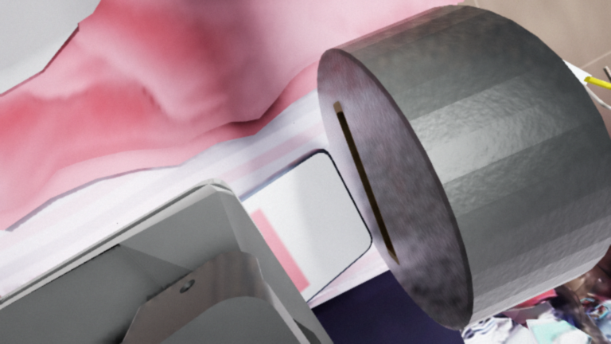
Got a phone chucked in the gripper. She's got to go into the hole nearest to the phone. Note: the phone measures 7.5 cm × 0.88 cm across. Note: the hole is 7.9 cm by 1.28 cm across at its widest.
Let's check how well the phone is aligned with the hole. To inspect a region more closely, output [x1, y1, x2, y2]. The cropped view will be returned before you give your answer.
[210, 60, 490, 340]
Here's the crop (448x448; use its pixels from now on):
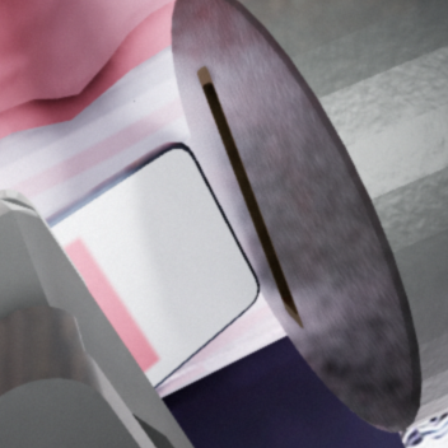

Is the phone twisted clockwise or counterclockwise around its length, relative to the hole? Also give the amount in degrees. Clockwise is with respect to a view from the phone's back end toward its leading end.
7° clockwise

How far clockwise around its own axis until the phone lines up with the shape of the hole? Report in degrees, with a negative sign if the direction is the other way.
-7

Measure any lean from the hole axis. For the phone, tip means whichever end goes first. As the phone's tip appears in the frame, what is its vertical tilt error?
Tip tilted up

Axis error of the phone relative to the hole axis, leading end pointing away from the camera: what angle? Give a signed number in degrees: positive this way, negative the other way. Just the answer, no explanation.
12

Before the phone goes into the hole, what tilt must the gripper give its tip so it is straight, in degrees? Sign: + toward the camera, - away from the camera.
+12°

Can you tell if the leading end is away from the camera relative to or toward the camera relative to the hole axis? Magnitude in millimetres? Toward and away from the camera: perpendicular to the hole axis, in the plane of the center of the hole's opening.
27.8 mm away
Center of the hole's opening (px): (250,201)
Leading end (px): (223,217)
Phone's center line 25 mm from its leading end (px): (172,255)
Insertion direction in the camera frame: [0.92, -0.38, 0.03]
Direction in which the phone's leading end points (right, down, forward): [0.80, -0.54, 0.27]
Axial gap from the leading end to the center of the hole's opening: 5.5 mm
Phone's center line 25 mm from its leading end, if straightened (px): (164,242)
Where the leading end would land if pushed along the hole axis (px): (236,212)
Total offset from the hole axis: 27.8 mm
